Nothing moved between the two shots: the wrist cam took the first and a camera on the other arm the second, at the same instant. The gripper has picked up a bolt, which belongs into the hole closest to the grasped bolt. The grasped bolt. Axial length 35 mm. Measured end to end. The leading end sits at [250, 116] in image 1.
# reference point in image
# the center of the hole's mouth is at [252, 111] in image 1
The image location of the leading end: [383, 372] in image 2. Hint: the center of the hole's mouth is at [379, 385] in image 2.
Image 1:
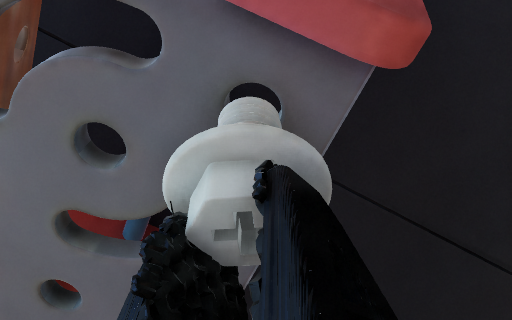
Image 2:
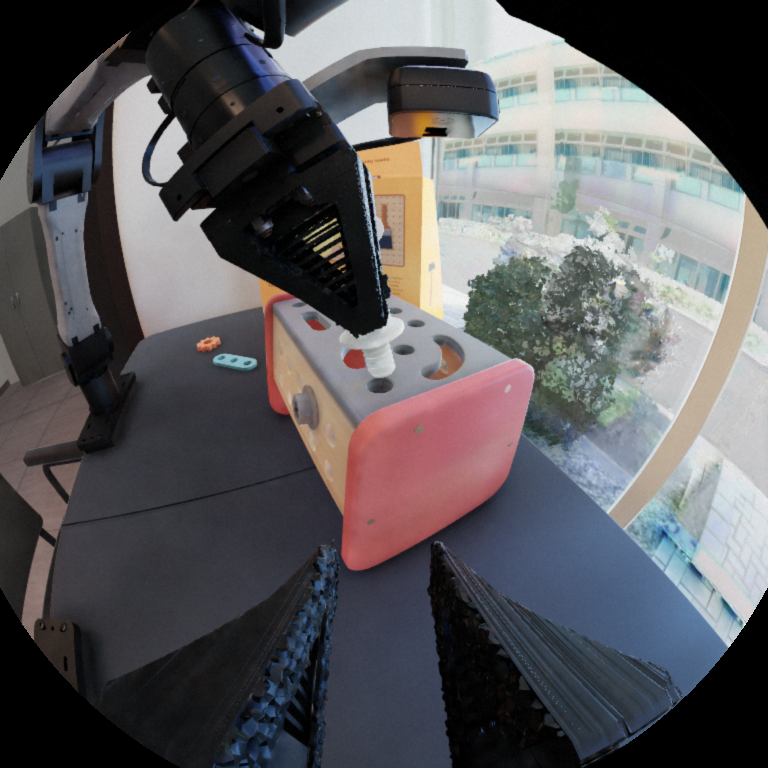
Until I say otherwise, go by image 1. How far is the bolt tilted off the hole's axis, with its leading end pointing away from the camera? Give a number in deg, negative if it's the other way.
-10
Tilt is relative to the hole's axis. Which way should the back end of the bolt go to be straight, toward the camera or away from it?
Toward the camera, by 10°.
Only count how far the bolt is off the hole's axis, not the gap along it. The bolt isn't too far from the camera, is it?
No, it isn't.
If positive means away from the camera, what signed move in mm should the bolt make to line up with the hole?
+3.4 mm
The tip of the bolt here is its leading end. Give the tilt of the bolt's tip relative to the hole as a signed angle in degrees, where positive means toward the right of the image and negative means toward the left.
-10°
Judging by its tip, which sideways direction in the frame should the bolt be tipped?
Right
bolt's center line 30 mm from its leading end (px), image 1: [247, 211]
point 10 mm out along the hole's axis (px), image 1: [246, 127]
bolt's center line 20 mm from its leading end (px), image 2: [374, 339]
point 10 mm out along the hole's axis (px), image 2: [379, 370]
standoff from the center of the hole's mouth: 10.4 mm
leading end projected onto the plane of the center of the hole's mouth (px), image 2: [383, 387]
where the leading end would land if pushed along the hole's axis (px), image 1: [256, 99]
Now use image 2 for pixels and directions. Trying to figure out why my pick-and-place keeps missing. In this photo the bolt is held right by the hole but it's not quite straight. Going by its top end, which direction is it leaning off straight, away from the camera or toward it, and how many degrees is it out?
Away from the camera, 2°
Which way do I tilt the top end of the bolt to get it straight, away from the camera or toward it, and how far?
Toward the camera, 2 degrees
